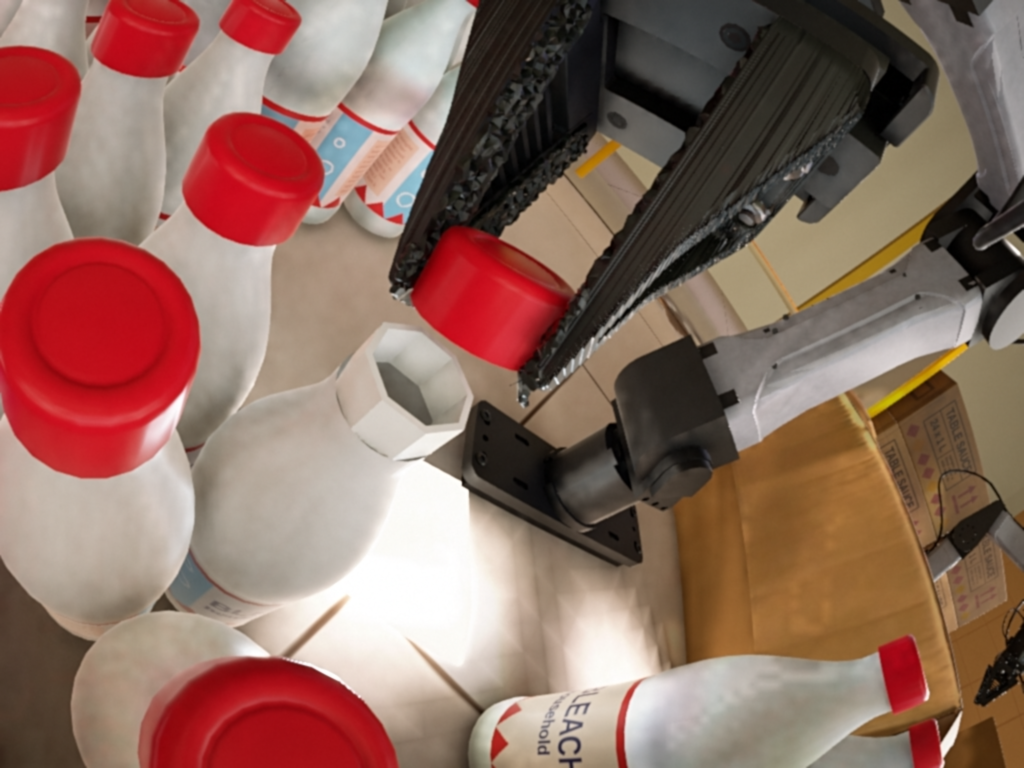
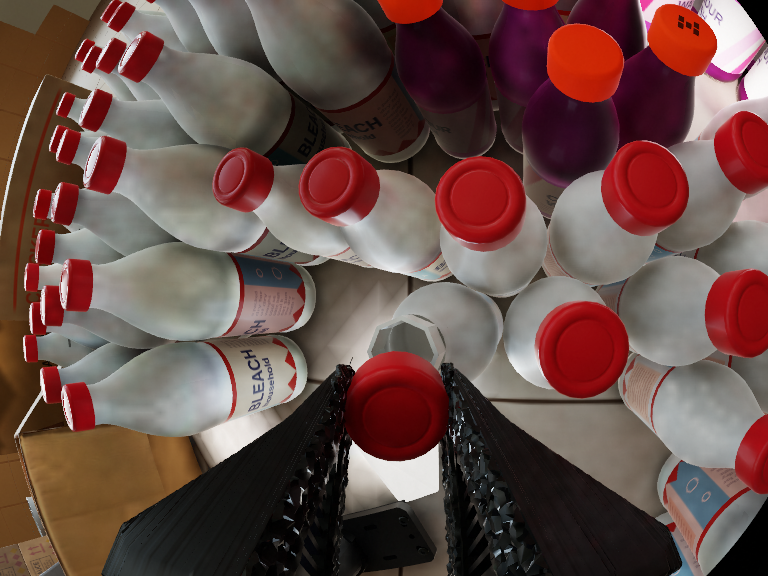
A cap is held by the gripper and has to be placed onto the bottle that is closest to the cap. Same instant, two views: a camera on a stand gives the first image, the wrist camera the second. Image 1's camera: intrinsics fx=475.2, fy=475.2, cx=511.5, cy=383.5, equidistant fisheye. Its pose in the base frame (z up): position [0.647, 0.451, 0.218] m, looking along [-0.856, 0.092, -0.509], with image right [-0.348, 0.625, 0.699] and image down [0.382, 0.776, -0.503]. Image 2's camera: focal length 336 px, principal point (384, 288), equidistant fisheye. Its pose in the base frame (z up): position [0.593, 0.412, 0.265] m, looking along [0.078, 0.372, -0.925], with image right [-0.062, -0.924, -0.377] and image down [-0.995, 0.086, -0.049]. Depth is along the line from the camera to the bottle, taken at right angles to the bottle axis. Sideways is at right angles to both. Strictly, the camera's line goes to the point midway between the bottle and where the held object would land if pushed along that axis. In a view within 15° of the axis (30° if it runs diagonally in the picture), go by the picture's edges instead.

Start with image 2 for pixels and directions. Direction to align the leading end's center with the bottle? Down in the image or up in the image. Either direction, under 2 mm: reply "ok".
up

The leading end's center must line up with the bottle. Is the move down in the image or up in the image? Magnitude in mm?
up, 11.3 mm

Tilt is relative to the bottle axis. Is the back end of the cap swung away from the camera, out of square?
No

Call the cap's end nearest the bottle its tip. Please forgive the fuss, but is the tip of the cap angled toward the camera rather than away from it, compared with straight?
No

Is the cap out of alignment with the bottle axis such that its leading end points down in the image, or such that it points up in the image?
up

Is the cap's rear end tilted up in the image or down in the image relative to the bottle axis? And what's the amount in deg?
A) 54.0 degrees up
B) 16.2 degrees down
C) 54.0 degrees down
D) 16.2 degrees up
B

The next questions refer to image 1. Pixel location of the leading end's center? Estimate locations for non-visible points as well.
(480, 325)

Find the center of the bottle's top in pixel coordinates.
(422, 375)

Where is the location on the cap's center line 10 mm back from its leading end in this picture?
(505, 281)

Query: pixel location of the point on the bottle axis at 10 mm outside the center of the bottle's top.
(458, 344)

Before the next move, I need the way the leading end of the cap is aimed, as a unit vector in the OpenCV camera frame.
[-0.50, 0.78, 0.39]

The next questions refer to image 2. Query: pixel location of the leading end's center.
(396, 398)

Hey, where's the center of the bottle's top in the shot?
(401, 353)

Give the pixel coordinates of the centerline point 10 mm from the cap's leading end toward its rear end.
(396, 412)

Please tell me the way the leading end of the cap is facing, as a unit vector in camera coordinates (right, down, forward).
[0.04, -0.06, 1.00]

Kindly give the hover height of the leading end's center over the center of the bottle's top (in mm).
8.5 mm

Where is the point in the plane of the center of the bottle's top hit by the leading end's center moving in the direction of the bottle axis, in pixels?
(405, 391)

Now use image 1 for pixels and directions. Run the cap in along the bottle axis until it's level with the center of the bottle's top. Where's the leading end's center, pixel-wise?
(451, 349)
